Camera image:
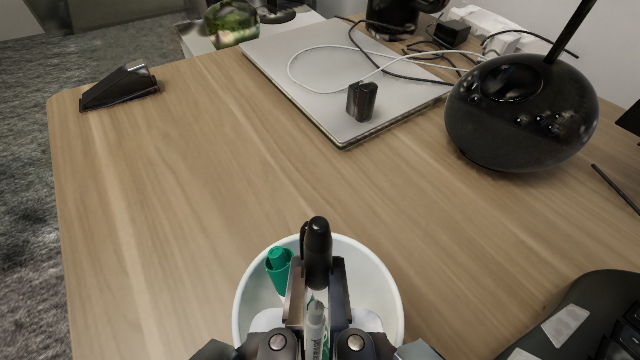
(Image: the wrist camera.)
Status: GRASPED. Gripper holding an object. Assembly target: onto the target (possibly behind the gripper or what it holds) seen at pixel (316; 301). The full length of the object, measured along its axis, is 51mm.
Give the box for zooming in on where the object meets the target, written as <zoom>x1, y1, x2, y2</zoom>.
<zoom>260, 240, 360, 340</zoom>
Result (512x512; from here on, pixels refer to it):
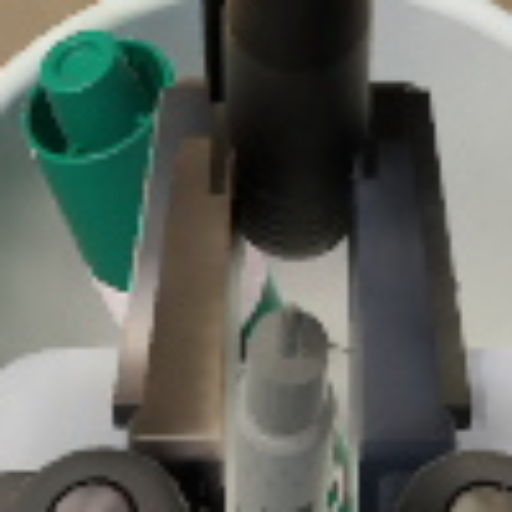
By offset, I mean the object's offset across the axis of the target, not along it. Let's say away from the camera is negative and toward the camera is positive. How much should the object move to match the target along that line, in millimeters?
+3.2 mm
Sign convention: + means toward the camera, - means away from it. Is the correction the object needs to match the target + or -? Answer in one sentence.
The correction is +.
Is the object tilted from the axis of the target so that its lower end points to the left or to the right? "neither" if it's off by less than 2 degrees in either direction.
neither
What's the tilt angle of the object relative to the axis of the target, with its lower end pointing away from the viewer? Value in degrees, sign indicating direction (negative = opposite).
0
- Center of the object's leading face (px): (295, 193)
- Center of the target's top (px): (290, 313)
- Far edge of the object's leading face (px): (298, 129)
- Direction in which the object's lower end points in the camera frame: [-0.01, 0.63, 0.77]
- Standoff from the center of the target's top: 25.9 mm
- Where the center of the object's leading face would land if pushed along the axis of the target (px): (290, 282)
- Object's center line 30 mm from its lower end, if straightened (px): (302, 50)
